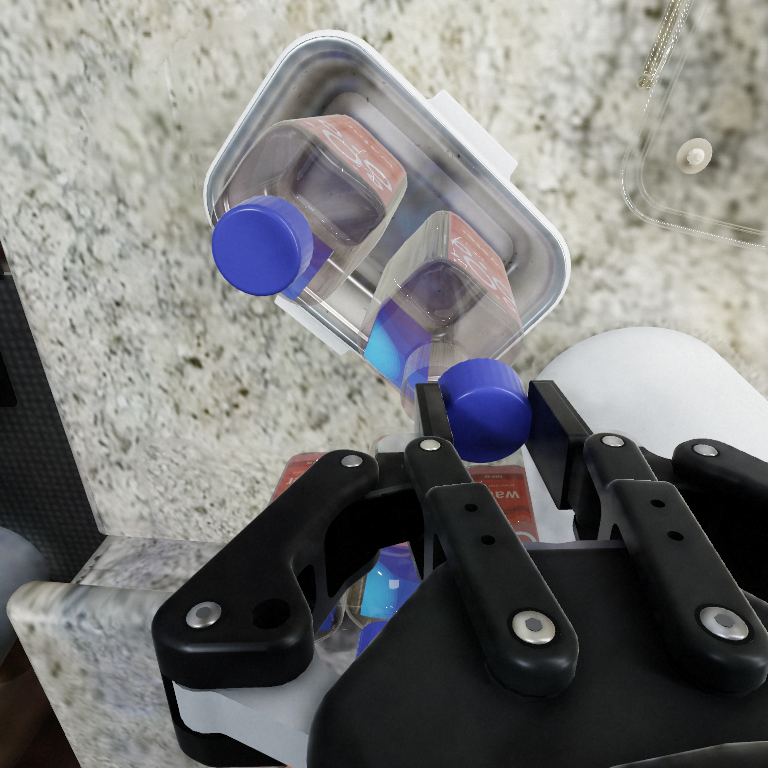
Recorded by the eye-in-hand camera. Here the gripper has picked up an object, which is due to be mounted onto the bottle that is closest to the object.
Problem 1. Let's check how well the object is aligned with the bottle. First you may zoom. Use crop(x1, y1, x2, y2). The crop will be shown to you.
crop(370, 280, 600, 510)
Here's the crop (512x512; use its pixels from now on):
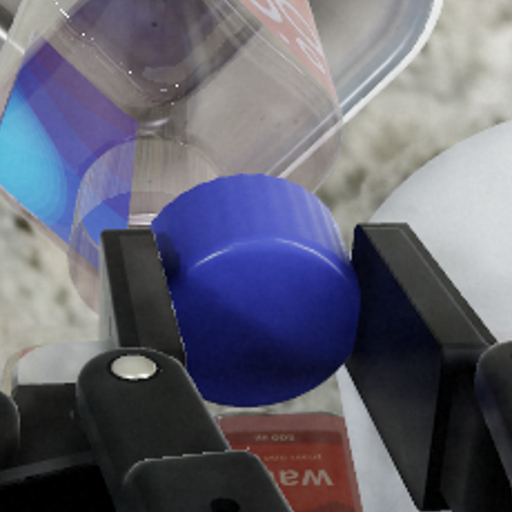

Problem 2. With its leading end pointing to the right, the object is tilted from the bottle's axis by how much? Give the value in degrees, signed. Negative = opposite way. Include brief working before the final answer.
Leading end at x=238, y=263
10 mm back along its center line: x=249, y=302
If it were straight, that would be at x=241, y=296
The difference has a component of 8.5 px to the right
At about 7.09 px/mm, that's 8.5 / 7.09 = 1.2 mm
Its rear end leans asin(1.2 / 10) = 7° that way, so its leading end points to the left
Final answer: -7

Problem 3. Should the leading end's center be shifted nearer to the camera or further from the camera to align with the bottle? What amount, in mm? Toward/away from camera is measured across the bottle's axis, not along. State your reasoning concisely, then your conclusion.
Leading end at x=238, y=263, bottle at x=146, y=262
Gap along the axis ≈ 10.3 mm
Pushed straight on, it lands at x=236, y=231
Its miss has a component of 29.9 px nearer to the camera
Scale that way ≈ 5.54 px/mm
Offset = 29.9 / 5.54 = 5.4 mm
Final answer: Further, 5.4 mm

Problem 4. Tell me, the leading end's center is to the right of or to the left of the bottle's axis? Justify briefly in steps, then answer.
Leading end at x=238, y=263, bottle at x=146, y=262
Gap along the axis ≈ 10.3 mm
Pushed straight on, it lands at x=236, y=231
Its miss has a component of 90.2 px to the right
Scale that way ≈ 6.33 px/mm
Offset = 90.2 / 6.33 = 14.2 mm
Final answer: Right

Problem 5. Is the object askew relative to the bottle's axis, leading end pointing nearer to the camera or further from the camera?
Nearer

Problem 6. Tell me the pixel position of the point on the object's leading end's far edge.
x=236, y=345

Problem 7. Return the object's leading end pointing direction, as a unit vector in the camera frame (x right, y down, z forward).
[-0.01, -0.54, 0.84]

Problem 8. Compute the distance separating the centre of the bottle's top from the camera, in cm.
19.7 cm
